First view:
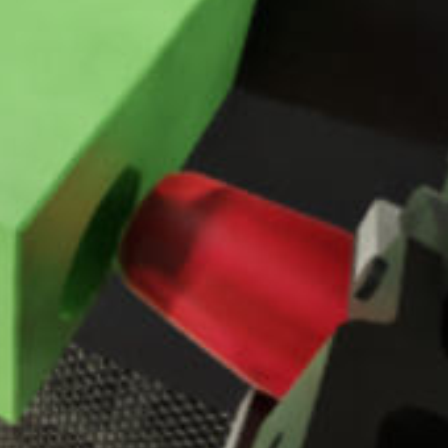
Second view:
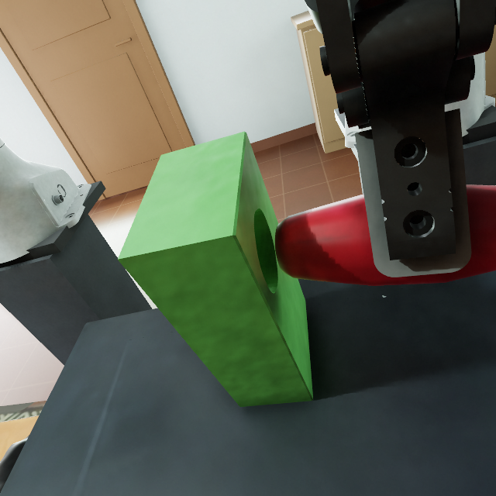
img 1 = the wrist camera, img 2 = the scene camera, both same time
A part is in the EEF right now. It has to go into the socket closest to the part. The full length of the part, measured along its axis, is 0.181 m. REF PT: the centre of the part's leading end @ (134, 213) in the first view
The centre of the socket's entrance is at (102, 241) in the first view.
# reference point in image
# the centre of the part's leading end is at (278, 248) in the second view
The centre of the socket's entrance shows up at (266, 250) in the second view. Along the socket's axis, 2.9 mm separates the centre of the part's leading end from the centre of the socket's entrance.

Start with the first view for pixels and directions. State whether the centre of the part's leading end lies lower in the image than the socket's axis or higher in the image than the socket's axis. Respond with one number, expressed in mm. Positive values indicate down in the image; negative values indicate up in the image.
-6.1
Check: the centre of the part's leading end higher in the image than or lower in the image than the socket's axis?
Higher
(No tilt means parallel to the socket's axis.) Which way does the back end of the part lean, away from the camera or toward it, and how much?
Away from the camera, 6 degrees.
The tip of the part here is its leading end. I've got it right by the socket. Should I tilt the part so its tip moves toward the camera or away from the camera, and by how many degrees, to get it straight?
Tip away from the camera, 6°
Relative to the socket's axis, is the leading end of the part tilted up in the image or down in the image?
Up
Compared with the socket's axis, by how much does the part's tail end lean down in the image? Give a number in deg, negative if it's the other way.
6
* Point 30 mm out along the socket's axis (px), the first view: (276, 318)
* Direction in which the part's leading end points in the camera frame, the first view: [-0.86, -0.49, 0.13]
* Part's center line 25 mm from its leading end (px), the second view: (353, 240)
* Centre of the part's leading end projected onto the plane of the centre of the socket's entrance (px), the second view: (270, 249)
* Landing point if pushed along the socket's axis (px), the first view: (117, 206)
